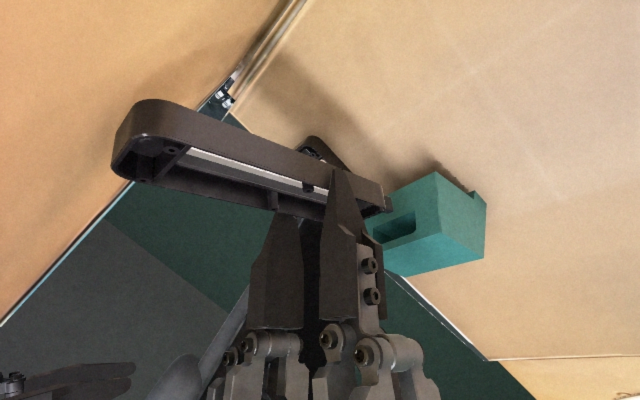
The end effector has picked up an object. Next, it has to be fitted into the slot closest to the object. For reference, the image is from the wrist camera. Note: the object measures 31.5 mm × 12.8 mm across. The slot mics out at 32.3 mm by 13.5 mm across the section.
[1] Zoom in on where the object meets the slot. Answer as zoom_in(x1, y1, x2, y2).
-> zoom_in(120, 0, 450, 330)
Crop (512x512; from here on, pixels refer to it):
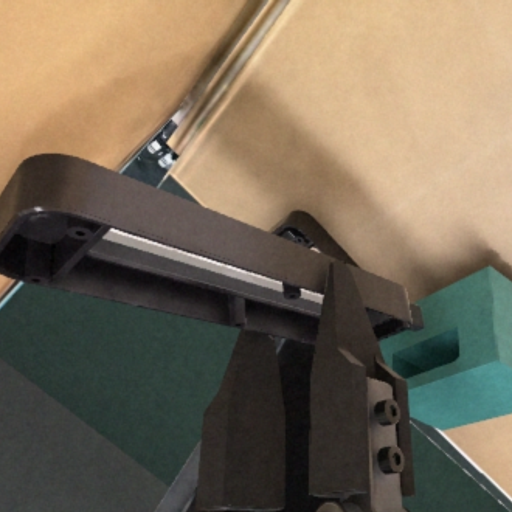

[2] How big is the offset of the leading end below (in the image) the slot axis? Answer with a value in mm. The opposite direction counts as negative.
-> -3.8

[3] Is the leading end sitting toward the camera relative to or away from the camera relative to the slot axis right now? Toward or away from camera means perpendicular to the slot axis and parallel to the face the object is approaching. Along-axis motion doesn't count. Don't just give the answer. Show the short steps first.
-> Leading end at [394, 328], slot at [423, 356]
Gap along the axis ≈ 20.9 mm
Pushed straight in, it lands at [433, 350]
Its miss has a component of 6.2 px toward the camera
Scale that way ≈ 1.86 px/mm
Offset = 6.2 / 1.86 = 3.3 mm
=> Toward

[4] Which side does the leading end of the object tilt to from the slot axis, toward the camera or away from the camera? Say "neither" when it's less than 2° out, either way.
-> Away

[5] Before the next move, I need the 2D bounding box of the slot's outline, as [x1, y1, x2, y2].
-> [391, 326, 459, 383]

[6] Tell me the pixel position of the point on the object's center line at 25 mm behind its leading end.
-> [347, 314]

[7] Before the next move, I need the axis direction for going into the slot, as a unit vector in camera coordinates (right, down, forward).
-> [0.78, 0.41, 0.48]
